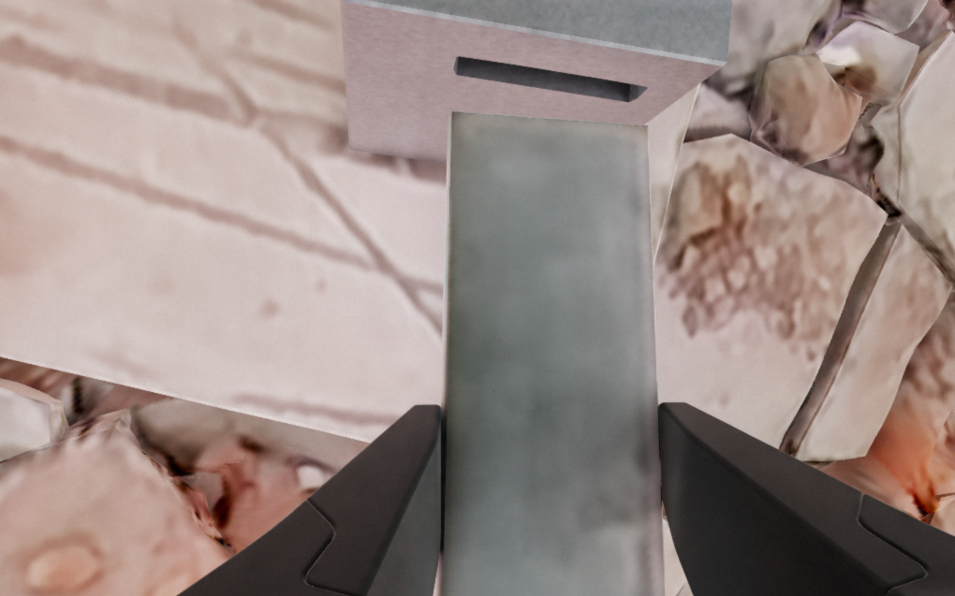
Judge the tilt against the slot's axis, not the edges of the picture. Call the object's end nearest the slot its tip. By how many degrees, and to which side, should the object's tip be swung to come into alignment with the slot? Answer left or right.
6 degrees, right

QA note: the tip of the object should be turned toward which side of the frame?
Right

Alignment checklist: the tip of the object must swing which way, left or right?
right

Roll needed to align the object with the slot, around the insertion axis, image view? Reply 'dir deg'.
ccw 2

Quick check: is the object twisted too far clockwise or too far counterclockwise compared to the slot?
clockwise

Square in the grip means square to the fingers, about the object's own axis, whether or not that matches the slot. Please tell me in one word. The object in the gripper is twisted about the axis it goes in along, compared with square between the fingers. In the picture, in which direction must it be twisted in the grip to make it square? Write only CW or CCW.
CCW

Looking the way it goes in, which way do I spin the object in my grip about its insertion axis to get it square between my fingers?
Counterclockwise

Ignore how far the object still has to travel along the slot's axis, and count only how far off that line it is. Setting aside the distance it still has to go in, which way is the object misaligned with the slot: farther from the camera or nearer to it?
Nearer

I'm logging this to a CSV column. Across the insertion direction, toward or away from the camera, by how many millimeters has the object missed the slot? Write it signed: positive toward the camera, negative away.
6.9
